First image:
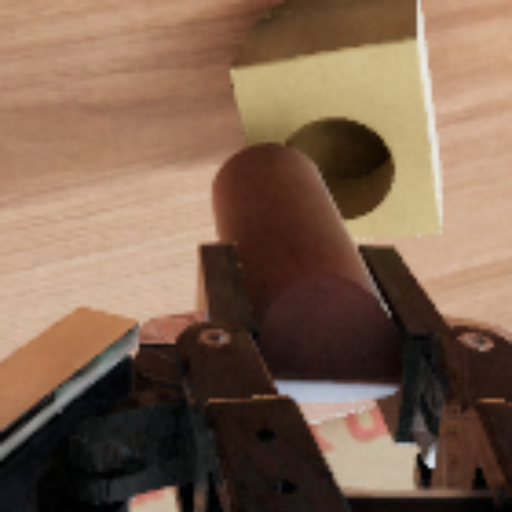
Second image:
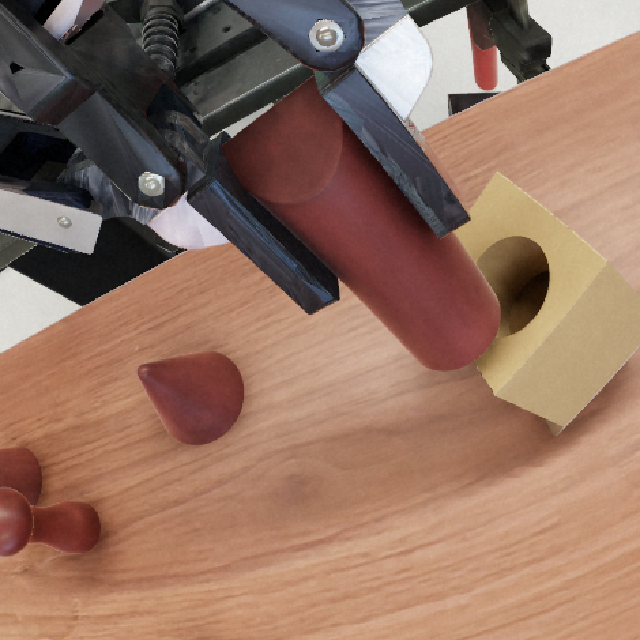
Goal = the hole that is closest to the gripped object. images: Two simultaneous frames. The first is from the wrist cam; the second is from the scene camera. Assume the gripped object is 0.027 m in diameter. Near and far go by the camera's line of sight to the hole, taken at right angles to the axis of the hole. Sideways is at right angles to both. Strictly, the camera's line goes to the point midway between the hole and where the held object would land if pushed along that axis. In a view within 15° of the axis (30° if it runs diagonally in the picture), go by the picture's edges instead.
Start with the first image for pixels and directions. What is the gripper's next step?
Swing the gripped object's tail end 15 deg left and 7 deg away from the camera, pivoting on its leading end. Move the gripped object 14 mm right and 7 mm toward the camera. Then slide it straight in.
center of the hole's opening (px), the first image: [334, 171]
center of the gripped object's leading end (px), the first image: [266, 194]
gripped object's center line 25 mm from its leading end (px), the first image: [281, 241]
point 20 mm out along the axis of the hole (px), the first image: [326, 210]
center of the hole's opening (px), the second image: [505, 285]
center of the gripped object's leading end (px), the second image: [454, 324]
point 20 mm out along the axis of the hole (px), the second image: [459, 255]
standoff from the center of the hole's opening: 7 mm
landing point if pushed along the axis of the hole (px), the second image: [469, 333]
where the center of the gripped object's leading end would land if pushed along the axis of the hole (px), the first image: [270, 181]
